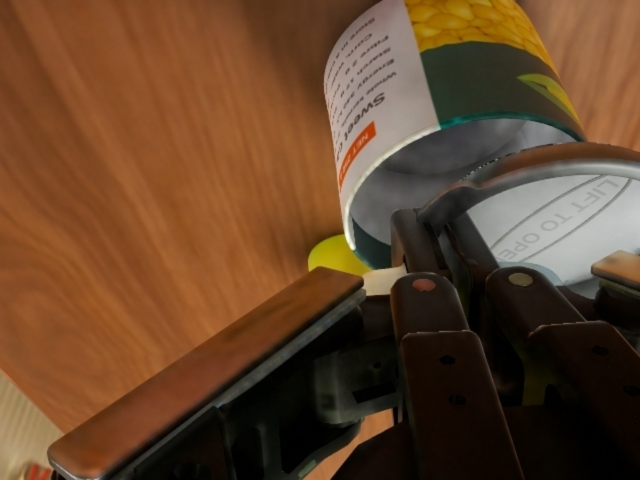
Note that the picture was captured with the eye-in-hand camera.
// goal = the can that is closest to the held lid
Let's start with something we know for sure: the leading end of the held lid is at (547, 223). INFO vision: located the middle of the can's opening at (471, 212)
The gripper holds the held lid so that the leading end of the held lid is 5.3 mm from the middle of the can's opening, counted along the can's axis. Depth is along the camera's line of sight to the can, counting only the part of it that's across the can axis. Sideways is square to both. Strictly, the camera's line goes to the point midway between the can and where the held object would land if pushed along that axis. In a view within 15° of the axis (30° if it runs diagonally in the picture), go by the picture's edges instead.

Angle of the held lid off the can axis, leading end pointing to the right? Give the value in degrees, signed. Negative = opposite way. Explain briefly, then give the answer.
Leading end at (547, 223)
10 mm back along its center line: (554, 256)
If it were straight, that would be at (559, 254)
The difference has a component of 5.1 px to the left
At about 4.35 px/mm, that's 5.1 / 4.35 = 1.2 mm
Its tail end leans asin(1.2 / 10) = 7° that way, so its leading end points to the right
Answer: 7
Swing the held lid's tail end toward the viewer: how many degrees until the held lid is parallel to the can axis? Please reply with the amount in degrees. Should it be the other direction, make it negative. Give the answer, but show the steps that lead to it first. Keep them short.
If it were straight, the held lid would be seen about 54° from end-on
It's seen about 54° from end-on
Its tail end leans 54 - 54 = 0°
Answer: 0
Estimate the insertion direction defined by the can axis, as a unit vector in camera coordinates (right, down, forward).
[-0.09, -0.77, 0.63]
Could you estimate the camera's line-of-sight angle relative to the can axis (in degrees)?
51°
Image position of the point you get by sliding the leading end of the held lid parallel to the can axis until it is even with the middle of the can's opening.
(541, 207)
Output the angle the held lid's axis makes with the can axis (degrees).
7°
